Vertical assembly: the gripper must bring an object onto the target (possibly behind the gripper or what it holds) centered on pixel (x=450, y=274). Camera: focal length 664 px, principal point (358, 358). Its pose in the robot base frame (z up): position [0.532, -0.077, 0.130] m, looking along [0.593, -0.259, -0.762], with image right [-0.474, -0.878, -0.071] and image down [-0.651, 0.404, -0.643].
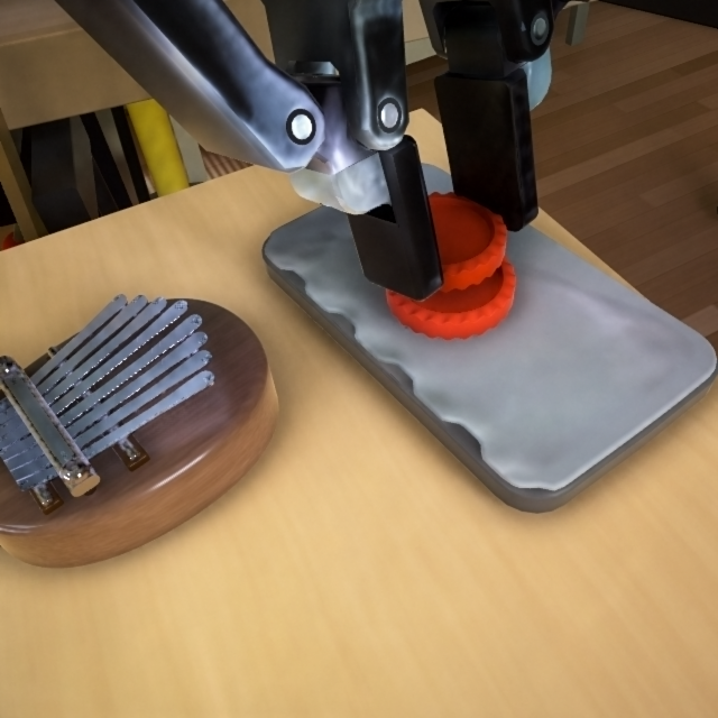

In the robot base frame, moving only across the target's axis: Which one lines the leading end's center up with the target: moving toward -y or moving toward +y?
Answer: +y
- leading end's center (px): (440, 249)
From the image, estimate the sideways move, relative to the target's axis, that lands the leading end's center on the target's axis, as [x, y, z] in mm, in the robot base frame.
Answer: [-7.0, 1.5, 0.0]
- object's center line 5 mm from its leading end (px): (440, 233)
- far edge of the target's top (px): (451, 233)
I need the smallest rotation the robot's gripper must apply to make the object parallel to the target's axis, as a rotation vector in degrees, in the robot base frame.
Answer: [0, -1, 0]
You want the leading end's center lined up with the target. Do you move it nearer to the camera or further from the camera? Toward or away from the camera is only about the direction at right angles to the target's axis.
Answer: nearer
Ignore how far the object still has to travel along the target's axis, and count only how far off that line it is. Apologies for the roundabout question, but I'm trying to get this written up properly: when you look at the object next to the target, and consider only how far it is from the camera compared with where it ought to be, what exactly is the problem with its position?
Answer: It's too far from the camera
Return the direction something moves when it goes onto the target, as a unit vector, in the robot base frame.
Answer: [0.00, 0.00, -1.00]
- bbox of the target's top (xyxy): [385, 233, 515, 321]
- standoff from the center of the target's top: 2.4 mm
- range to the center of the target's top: 16.7 cm
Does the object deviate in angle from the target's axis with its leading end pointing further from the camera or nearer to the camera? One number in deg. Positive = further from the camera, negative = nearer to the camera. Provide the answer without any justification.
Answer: -0.8
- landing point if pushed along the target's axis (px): (439, 256)
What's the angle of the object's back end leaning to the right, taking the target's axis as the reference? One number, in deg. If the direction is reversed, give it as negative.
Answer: -0.7
